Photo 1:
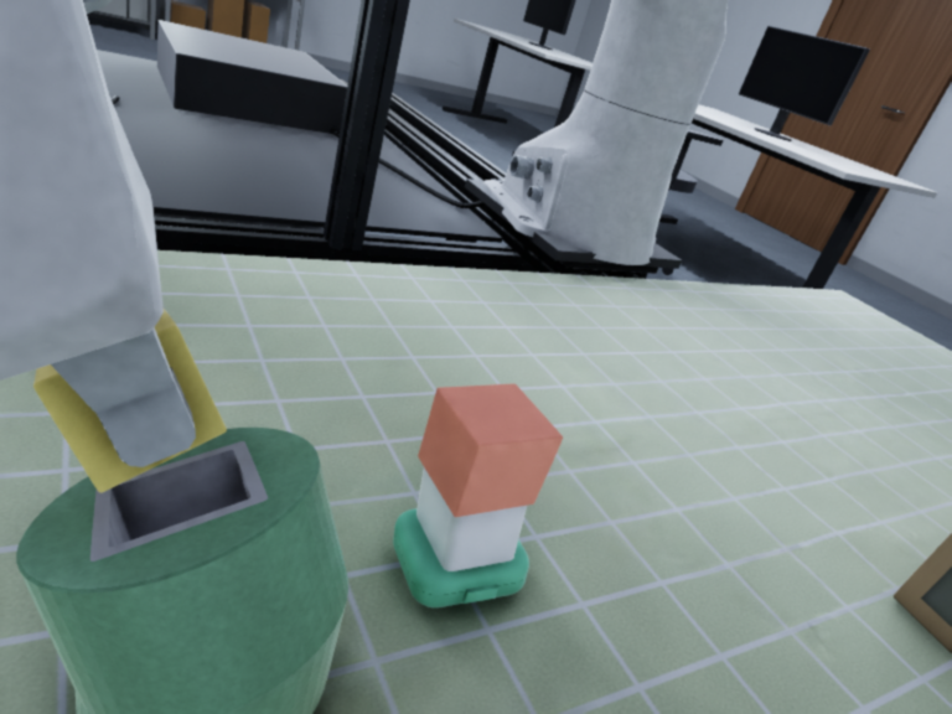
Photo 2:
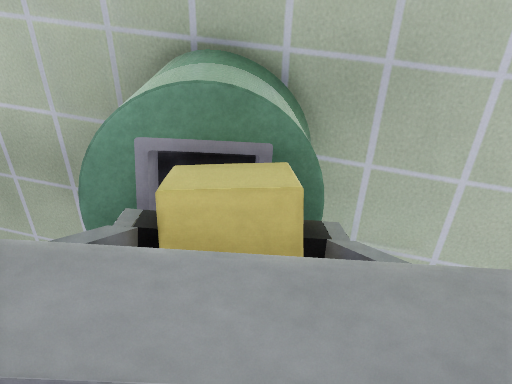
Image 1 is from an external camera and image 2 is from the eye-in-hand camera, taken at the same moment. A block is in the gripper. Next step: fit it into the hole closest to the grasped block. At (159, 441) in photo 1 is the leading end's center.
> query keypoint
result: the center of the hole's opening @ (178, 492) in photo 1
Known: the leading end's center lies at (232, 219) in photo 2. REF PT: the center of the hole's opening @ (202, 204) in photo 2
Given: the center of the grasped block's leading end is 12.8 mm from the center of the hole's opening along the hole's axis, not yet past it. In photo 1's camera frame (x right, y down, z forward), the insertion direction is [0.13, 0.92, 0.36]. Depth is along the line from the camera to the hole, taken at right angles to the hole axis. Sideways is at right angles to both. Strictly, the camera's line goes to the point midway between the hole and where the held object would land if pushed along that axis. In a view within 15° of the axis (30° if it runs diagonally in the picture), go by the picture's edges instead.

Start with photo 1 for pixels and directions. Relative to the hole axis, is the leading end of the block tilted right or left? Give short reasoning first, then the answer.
Leading end at (159, 441)
10 mm back along its center line: (143, 412)
If it were straight, that would be at (149, 410)
The difference has a component of 6.0 px left
At about 3.93 px/mm, that's 6.0 / 3.93 = 1.5 mm
Its back end leans asin(1.5 / 10) = 9° that way, so its leading end points right
Answer: Right
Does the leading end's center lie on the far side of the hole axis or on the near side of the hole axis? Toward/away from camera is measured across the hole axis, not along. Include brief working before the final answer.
Photo 1: leading end at (159, 441), hole at (178, 492)
Photo 2: leading end at (232, 219), hole at (202, 204)
Let g be the gap along the axis, d the offset away from photo 1's camera, and s the offset to the right in photo 1
s ≈ -0.3 mm
In photo 1 it looks 15.8 mm out along the axis: 0.9 g + 0.44 d = 15.8
In photo 2 it looks 9.6 mm across the axis (right is positive): 0.98 d + 0.19 s = 9.6
Solving: g = 12.7 mm, d = 9.9 mm
Answer: Far side
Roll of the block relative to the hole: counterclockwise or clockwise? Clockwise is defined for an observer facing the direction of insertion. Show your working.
Across its leading end, its midline runs from (97, 471) to (217, 414)
Matched to the hole, that would run from (97, 469) to (218, 415)
So it's rolled about 4° counterclockwise
Answer: Counterclockwise
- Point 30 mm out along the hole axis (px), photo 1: (145, 398)
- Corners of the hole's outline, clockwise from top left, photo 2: (147, 149), (259, 155), (253, 254), (149, 251)
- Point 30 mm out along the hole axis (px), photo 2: (195, 249)
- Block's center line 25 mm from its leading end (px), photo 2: (234, 247)
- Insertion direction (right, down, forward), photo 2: [-0.04, -0.37, 0.93]
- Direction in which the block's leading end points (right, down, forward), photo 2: [-0.06, -0.22, 0.97]
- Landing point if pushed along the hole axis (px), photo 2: (232, 203)
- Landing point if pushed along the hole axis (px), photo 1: (172, 479)
